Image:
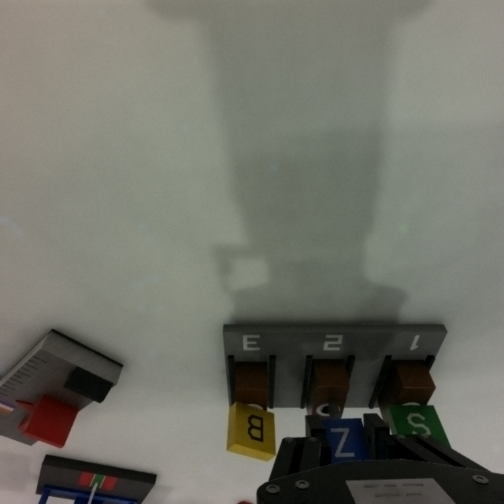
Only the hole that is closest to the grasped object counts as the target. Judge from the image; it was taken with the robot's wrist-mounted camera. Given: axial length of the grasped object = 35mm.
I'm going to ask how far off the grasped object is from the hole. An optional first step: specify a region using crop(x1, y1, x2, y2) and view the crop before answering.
crop(280, 360, 390, 470)
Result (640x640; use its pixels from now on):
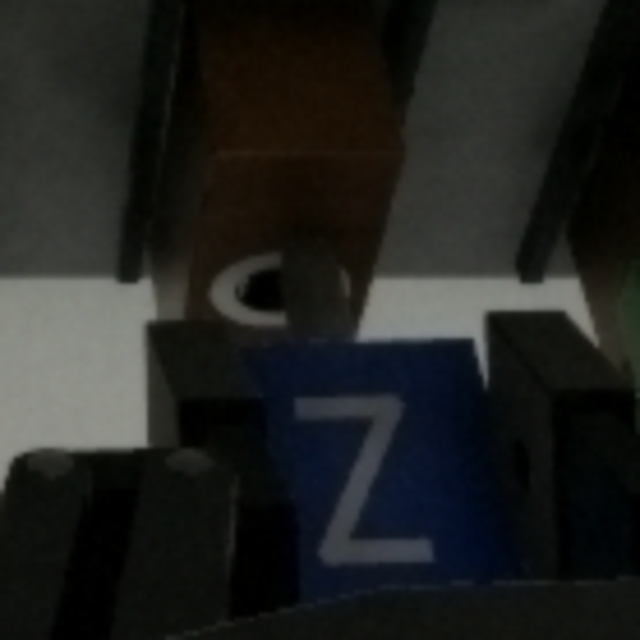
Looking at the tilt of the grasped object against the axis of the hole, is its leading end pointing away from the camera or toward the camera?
toward
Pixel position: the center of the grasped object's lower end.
[304, 246]
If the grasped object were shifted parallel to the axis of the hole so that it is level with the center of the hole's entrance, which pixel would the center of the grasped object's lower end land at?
[302, 238]
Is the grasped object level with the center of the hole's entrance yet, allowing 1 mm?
yes
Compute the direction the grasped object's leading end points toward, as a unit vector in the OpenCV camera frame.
[-0.02, -0.66, 0.75]
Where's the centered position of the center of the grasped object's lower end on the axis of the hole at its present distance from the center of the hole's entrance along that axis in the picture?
[281, 298]
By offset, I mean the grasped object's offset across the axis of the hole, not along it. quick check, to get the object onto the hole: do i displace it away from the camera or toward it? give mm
away from the camera, 9 mm
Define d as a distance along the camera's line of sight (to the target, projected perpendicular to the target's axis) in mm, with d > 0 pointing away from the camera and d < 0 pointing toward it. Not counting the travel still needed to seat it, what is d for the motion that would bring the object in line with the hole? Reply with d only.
9
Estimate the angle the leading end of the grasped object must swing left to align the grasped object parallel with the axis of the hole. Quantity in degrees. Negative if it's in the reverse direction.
-1
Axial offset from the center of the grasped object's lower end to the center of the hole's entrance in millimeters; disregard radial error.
1 mm
